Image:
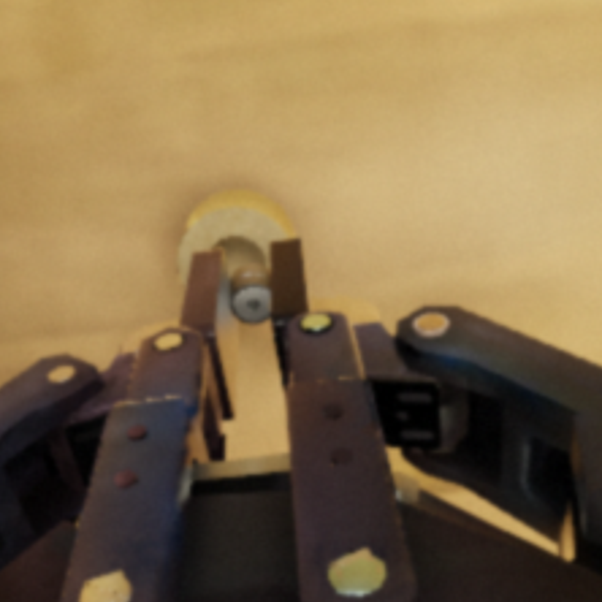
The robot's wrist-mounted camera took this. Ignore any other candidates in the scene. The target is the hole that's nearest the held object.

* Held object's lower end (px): [252, 283]
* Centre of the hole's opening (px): [236, 263]
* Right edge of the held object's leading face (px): [275, 285]
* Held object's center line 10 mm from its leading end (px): [253, 304]
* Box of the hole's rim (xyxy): [207, 236, 265, 290]
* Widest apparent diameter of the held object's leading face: 46 px
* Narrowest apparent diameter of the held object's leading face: 41 px
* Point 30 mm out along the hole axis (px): [227, 313]
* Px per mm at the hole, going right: 3.8
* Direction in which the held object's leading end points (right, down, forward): [0.00, -0.38, 0.92]
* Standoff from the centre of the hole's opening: 22.8 mm
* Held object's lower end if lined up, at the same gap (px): [229, 300]
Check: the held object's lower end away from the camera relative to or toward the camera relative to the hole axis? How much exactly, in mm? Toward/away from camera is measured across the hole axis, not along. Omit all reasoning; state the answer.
Toward, 5.1 mm
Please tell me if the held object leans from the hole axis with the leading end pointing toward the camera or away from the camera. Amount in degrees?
Toward, 3°
